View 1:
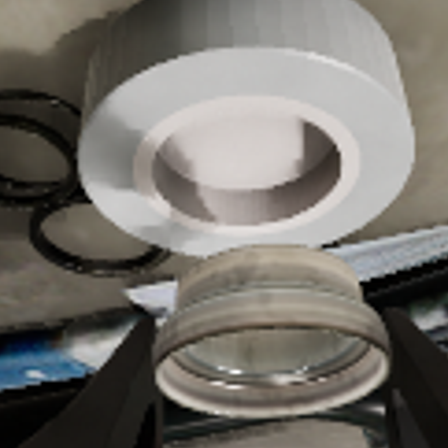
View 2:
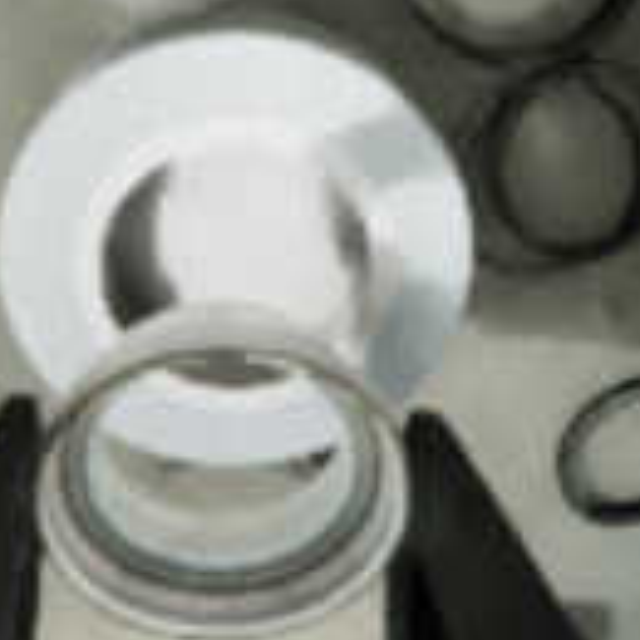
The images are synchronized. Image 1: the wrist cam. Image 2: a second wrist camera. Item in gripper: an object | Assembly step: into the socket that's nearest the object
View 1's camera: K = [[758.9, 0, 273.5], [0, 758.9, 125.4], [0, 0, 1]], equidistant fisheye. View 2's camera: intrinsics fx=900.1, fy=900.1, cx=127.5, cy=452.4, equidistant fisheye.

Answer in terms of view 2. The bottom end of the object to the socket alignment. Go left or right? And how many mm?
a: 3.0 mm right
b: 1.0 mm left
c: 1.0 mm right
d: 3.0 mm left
a

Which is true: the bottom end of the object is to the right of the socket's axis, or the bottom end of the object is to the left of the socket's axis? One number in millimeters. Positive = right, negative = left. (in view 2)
-3.0

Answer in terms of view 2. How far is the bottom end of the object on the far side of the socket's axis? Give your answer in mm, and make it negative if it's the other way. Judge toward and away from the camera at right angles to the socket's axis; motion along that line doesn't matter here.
4.8
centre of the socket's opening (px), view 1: (247, 173)
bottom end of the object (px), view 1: (267, 291)
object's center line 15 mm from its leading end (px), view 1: (271, 365)
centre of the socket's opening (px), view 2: (236, 273)
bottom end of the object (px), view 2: (219, 421)
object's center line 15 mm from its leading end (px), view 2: (221, 501)
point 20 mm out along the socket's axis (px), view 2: (240, 340)
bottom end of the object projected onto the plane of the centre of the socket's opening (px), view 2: (217, 303)
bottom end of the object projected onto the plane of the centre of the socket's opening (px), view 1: (258, 158)

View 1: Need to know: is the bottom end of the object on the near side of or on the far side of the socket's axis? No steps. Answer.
near side
